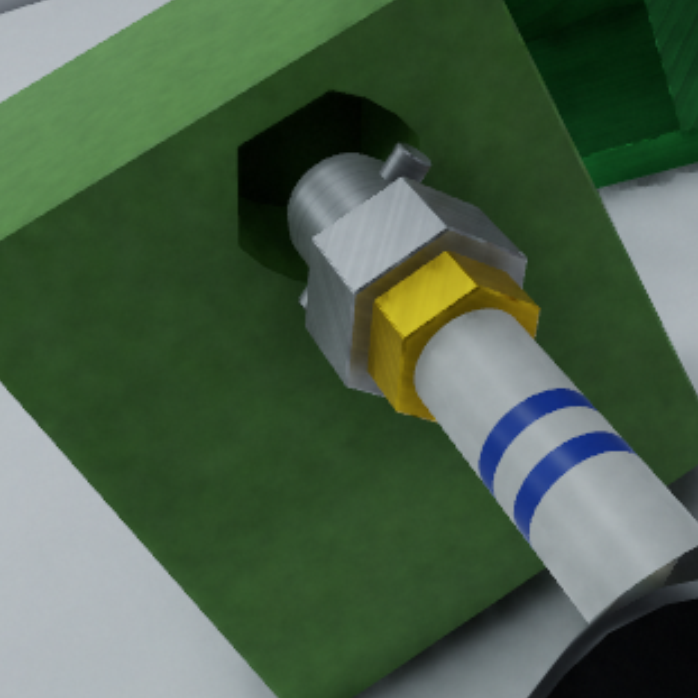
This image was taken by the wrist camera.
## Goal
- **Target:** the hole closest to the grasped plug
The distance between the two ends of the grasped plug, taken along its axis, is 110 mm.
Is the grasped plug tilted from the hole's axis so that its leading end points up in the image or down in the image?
Up
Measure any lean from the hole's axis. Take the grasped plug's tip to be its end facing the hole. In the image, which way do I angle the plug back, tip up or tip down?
Tip down
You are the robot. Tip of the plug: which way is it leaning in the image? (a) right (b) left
b
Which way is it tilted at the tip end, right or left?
left
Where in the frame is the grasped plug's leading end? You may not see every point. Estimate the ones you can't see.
(338, 200)
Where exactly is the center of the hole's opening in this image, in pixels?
(329, 190)
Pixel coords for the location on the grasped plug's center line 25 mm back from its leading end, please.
(426, 307)
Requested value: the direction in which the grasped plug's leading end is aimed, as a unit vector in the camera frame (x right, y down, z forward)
[-0.49, -0.50, 0.72]
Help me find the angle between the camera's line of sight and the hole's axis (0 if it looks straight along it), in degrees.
27
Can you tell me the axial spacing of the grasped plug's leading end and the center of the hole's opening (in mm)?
3.2
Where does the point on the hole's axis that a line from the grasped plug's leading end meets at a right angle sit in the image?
(336, 200)
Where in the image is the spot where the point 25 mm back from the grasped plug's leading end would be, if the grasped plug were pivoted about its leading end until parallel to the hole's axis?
(396, 286)
